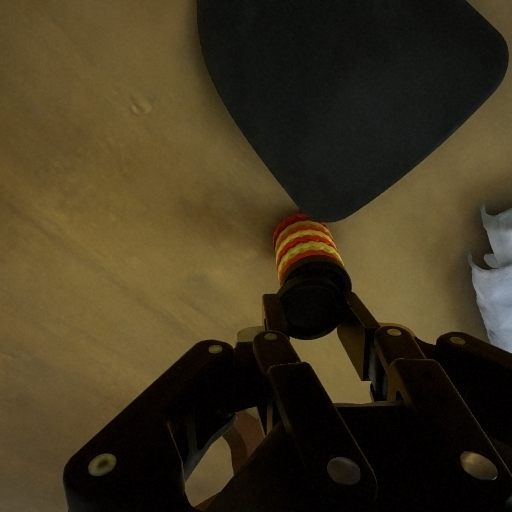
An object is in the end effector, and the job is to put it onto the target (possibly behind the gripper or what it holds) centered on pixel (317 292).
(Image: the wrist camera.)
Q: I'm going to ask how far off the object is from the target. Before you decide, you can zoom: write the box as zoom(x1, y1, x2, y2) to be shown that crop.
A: zoom(200, 200, 380, 380)
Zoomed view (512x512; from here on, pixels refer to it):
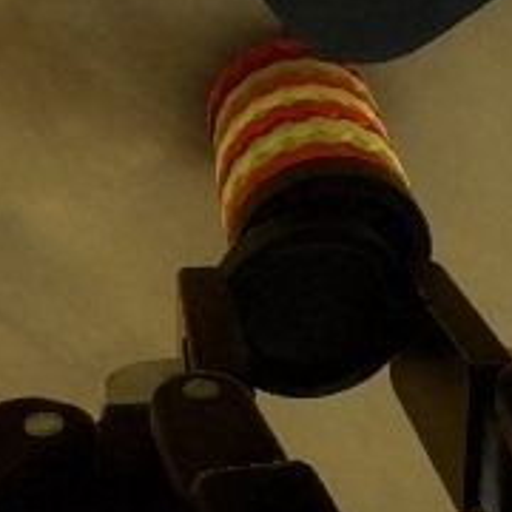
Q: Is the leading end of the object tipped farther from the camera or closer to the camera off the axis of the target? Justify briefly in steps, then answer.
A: If it were straight, the object would be seen about 38° from end-on
It's seen about 34° from end-on
Its back end leans 38 - 34 = 4° closer to the camera, so its leading end points farther from the camera
Answer: farther
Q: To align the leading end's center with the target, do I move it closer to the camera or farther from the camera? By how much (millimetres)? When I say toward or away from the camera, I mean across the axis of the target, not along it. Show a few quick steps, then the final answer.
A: Leading end at (305, 295), target at (332, 262)
Gap along the axis ≈ 2.2 mm
Pushed straight on, it lands at (303, 287)
Its miss has a component of 16.7 px farther from the camera
Scale that way ≈ 5.07 px/mm
Offset = 16.7 / 5.07 = 3.3 mm
Answer: closer, 3.3 mm
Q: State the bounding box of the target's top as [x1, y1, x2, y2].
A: [233, 175, 433, 342]
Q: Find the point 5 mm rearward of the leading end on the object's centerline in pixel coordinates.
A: (311, 313)
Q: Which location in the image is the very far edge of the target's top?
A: (354, 338)
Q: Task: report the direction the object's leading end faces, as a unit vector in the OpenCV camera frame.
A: [-0.06, -0.42, 0.90]
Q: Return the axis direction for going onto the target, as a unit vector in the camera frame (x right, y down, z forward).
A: [-0.04, -0.48, 0.87]
